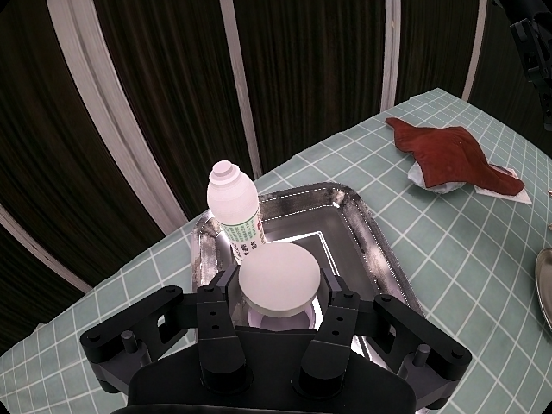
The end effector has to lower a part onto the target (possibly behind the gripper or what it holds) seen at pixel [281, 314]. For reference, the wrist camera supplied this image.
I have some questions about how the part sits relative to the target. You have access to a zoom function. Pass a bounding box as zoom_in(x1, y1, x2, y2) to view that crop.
zoom_in(190, 190, 410, 410)
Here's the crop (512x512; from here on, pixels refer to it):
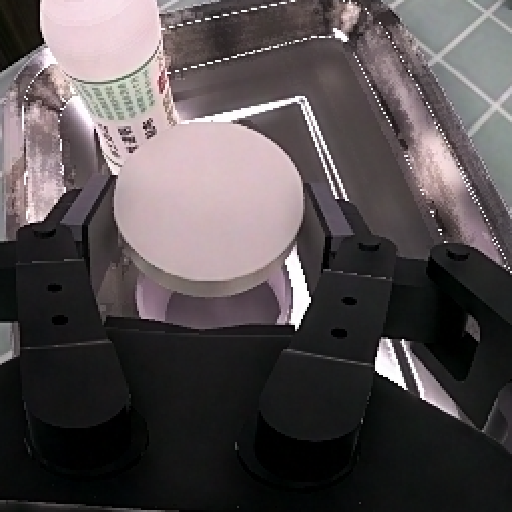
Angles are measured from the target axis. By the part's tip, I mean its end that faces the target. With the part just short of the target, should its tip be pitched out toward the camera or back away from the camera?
Back away from the camera
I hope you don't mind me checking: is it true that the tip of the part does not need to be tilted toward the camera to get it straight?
Yes
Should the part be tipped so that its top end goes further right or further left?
left
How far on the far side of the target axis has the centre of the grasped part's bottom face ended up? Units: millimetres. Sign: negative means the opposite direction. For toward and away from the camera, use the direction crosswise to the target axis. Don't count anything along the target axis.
+19.9
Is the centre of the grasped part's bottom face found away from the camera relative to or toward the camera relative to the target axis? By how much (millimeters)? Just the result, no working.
19.9 mm away
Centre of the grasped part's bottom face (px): [208, 214]
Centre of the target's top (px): [212, 289]
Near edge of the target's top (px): [233, 362]
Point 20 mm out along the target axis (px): [206, 270]
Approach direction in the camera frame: [0.10, 0.65, 0.75]
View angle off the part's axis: 30.5°
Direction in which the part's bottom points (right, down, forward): [0.00, 0.75, 0.66]
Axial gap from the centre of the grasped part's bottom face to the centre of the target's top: 9.4 mm
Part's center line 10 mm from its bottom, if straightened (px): [205, 200]
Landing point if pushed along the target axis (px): [211, 225]
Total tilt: 9.8°
